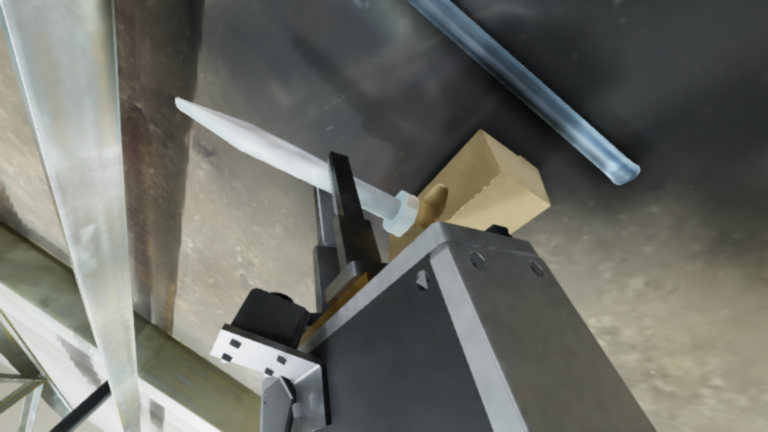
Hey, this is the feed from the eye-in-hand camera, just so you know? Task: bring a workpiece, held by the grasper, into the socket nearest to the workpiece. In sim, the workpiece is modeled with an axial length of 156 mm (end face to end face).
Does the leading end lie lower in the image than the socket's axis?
yes
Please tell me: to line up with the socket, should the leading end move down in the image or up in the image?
up
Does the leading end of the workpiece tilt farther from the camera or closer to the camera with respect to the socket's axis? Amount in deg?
farther, 1°
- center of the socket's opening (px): [430, 206]
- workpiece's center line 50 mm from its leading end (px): [348, 187]
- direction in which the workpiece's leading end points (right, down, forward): [0.85, 0.41, 0.33]
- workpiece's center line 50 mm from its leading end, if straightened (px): [348, 186]
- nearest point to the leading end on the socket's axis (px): [417, 199]
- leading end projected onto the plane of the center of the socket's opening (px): [420, 223]
